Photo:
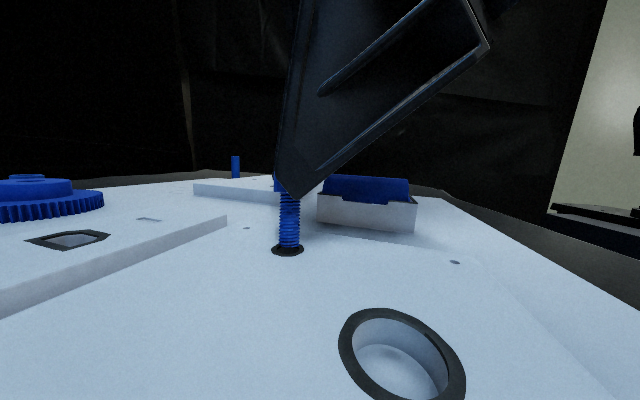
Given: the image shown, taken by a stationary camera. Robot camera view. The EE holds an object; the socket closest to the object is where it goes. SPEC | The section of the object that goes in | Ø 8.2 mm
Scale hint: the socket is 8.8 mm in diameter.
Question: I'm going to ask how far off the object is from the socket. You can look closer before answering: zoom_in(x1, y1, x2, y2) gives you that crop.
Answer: zoom_in(240, 170, 340, 270)
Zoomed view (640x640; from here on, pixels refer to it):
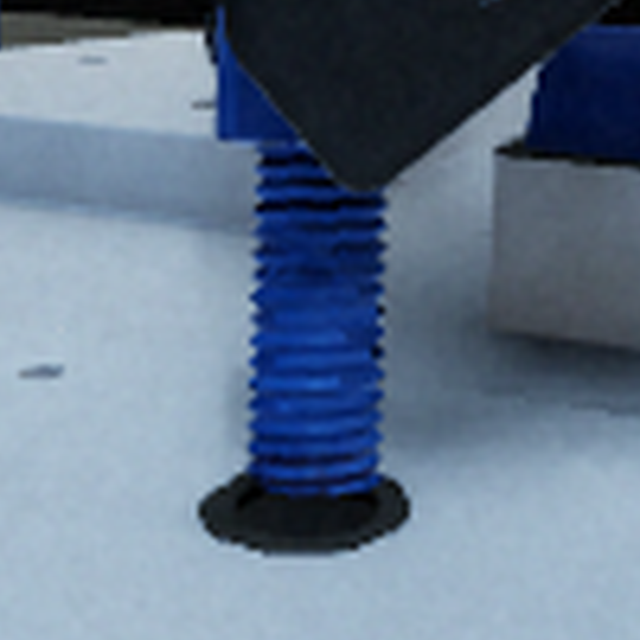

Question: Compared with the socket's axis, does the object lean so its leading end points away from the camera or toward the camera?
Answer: Toward
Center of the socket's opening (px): (307, 505)
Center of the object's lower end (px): (313, 479)
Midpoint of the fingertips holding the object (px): (272, 115)
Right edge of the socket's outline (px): (380, 504)
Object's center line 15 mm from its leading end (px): (320, 232)
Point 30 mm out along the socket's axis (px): (319, 9)
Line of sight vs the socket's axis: 65°
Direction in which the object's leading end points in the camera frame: [-0.03, 1.00, 0.01]
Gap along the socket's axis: 1.7 mm
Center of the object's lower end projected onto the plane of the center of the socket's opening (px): (312, 504)
